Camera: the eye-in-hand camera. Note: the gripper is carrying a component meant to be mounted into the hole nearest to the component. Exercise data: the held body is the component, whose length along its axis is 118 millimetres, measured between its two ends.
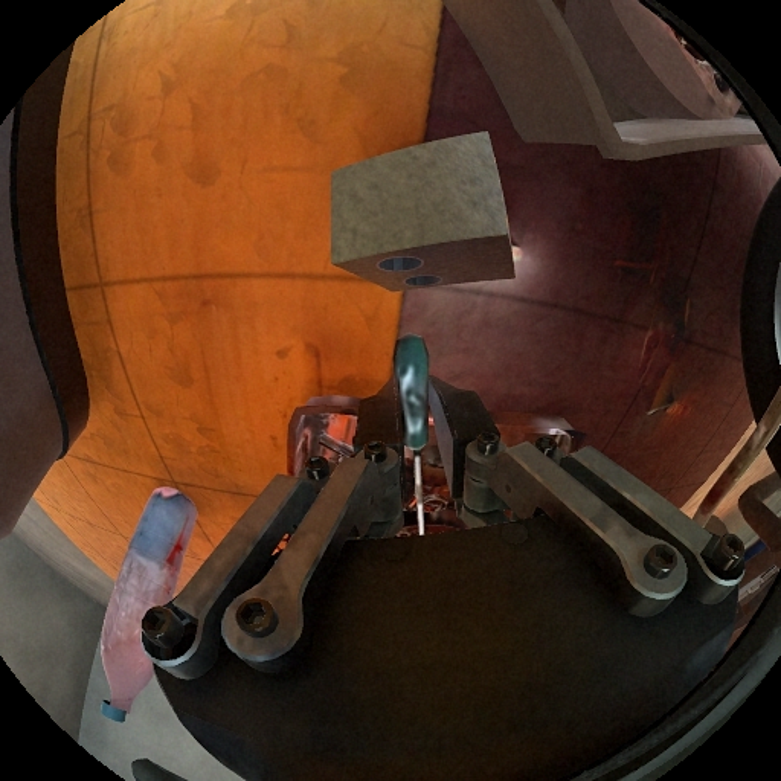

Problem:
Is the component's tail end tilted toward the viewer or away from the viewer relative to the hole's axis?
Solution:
away
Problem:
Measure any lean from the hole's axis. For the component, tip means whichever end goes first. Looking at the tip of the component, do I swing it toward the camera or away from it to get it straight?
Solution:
Away
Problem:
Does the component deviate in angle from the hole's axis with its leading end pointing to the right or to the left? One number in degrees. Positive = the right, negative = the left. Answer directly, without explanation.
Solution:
-1
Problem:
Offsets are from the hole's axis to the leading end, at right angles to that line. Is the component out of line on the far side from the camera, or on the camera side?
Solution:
On the far side from the camera, 3.7 mm.
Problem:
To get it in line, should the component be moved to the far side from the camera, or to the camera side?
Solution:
To the camera side, 3.7 mm.
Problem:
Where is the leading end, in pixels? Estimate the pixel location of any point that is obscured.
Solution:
(409, 332)
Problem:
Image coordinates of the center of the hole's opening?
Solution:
(400, 264)
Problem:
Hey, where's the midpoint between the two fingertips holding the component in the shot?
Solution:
(411, 381)
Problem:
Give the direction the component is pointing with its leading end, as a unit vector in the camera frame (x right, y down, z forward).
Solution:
[-0.07, -0.99, -0.15]
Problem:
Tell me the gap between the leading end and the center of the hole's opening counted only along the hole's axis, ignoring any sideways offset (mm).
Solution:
27.5 mm
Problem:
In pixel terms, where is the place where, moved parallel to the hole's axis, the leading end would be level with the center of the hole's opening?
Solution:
(405, 266)
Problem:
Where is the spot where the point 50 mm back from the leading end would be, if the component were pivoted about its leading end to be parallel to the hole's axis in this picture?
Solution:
(415, 454)
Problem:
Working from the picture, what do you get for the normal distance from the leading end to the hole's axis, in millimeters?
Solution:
4.3 mm
